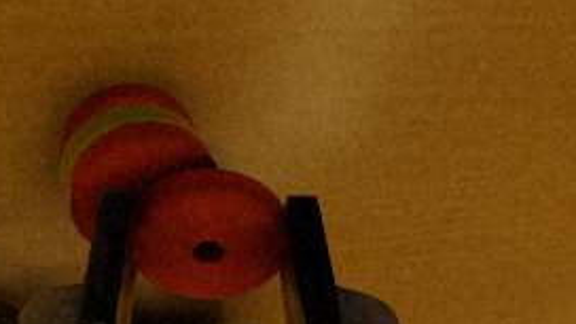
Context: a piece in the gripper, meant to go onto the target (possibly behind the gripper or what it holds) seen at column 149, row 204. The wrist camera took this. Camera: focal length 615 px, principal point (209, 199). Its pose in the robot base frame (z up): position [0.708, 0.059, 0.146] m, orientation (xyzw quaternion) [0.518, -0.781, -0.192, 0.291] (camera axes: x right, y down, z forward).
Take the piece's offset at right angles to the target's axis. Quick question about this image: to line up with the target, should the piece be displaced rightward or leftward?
It should be displaced leftward.

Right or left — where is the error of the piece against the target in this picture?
Right

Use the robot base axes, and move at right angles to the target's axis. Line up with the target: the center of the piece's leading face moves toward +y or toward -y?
+y

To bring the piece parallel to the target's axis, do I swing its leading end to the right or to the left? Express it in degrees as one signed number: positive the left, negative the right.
16

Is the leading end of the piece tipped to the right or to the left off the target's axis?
right

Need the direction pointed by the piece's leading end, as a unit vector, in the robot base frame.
[0.01, -0.27, -0.96]

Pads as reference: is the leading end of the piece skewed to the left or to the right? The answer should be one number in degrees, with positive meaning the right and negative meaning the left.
0

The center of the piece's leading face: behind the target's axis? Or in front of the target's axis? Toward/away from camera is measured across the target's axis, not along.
behind

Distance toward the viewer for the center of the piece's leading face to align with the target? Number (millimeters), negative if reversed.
6.0

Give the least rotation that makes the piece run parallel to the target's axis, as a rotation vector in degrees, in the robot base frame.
[16, 0, 0]

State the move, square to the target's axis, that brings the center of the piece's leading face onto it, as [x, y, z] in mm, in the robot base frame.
[7.0, 11.6, 0.0]

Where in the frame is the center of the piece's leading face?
(208, 224)

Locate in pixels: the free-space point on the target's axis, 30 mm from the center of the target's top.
(175, 291)

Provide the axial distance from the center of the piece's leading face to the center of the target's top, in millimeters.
7.5 mm

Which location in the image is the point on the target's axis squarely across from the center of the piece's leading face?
(155, 223)

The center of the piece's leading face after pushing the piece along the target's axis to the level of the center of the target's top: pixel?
(201, 205)
